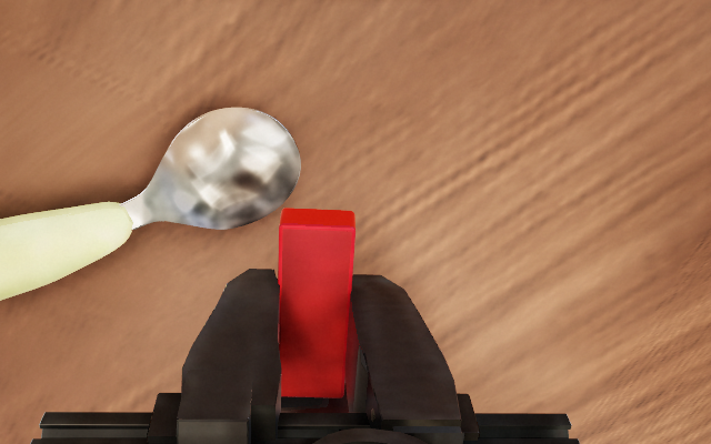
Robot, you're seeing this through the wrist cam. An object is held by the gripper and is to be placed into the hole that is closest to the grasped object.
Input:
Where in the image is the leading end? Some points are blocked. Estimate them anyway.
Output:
(310, 386)
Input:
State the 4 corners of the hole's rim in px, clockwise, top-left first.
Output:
(255, 378), (325, 372), (322, 404), (248, 410)
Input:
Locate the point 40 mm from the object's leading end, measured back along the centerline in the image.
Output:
(316, 251)
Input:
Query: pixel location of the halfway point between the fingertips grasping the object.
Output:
(313, 312)
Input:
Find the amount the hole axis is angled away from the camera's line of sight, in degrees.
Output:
44°
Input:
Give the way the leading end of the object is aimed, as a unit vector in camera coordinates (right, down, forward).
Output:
[-0.07, 0.87, 0.49]
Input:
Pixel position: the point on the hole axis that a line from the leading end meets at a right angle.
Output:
(285, 384)
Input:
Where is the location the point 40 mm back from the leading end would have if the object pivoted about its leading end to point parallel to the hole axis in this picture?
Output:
(273, 263)
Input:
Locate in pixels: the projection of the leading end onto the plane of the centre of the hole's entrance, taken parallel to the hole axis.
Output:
(312, 393)
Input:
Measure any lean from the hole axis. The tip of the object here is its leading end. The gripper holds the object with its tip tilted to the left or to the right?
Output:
The tip is tilted to the left.
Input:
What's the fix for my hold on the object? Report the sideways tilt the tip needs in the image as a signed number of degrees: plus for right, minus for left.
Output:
15°
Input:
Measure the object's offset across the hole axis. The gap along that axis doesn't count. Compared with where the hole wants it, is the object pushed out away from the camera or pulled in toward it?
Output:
Pulled in
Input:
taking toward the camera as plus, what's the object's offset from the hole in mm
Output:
+3.8 mm
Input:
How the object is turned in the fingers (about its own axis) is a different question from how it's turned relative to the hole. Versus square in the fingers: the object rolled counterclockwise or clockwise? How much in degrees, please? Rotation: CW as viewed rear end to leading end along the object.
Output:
clockwise, 2°
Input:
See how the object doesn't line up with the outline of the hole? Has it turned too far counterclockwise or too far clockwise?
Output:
counterclockwise
